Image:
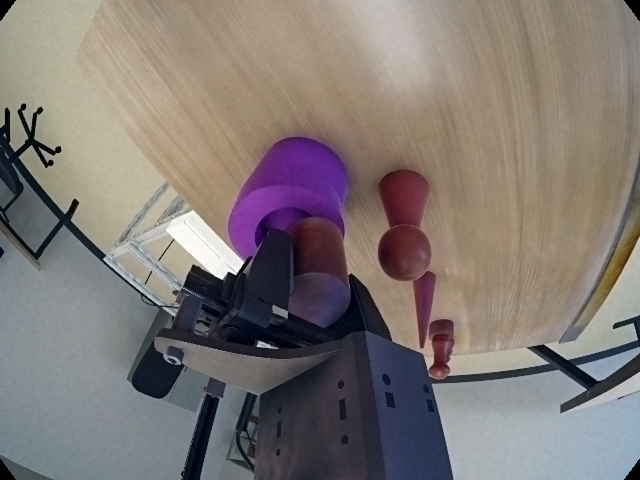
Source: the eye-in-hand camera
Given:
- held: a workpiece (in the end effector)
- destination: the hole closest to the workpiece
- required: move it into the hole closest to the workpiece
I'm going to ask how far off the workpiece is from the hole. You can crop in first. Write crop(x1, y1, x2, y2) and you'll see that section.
crop(230, 170, 440, 380)
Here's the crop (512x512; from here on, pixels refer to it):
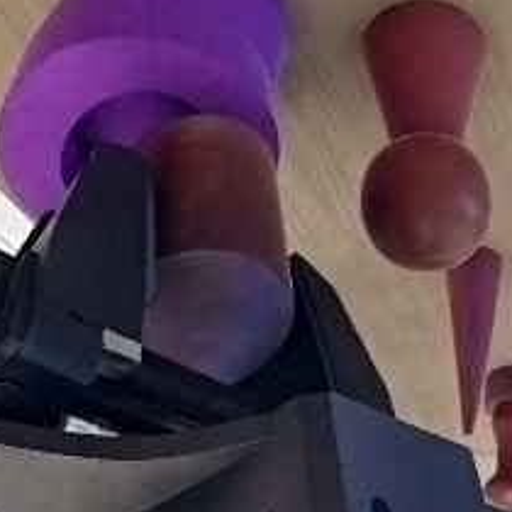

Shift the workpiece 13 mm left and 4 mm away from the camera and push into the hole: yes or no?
No. Tilt the workpiece's back end 5° away from the camera, pivoting on its leading end. Then make that move, and push it straight in.
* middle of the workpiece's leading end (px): (191, 191)
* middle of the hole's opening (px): (135, 162)
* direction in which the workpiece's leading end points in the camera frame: [-0.02, -0.60, 0.80]
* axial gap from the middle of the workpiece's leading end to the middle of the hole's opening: 13 mm
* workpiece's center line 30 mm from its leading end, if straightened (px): (191, 302)
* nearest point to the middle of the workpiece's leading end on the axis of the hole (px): (131, 200)
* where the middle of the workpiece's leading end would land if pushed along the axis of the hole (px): (191, 153)
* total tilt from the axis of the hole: 5°
